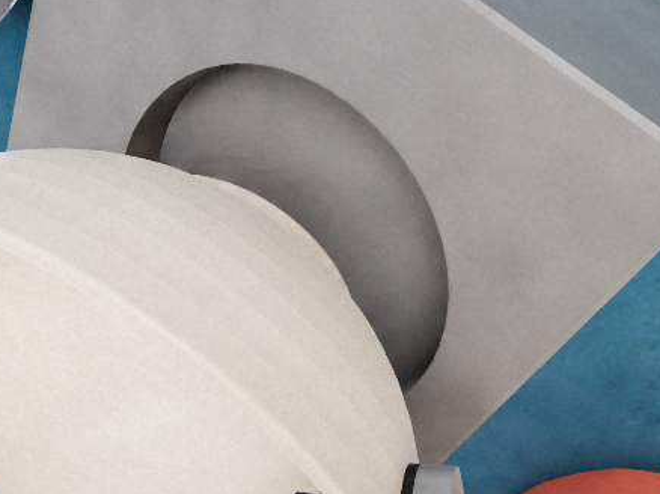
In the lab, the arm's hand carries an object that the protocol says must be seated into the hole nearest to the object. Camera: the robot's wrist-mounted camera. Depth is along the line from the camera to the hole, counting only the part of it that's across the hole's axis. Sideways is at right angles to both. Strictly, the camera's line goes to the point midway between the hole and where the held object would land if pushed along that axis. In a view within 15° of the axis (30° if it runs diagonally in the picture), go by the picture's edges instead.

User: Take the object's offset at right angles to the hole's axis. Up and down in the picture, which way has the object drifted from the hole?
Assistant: Down

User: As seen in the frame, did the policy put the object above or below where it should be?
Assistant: Below

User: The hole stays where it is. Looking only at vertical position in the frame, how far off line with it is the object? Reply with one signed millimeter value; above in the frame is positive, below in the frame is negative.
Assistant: -1.1 mm

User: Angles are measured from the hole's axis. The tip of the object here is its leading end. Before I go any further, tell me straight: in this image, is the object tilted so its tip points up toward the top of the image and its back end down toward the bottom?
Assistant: Yes

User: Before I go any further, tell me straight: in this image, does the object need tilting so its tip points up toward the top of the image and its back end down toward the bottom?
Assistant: No

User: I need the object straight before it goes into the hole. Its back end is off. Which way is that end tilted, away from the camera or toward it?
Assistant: Away from the camera.

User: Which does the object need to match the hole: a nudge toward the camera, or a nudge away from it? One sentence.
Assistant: It needs a nudge toward the camera.

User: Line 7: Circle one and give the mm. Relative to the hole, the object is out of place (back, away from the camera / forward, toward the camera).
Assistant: Back, away from the camera, 0.8 mm
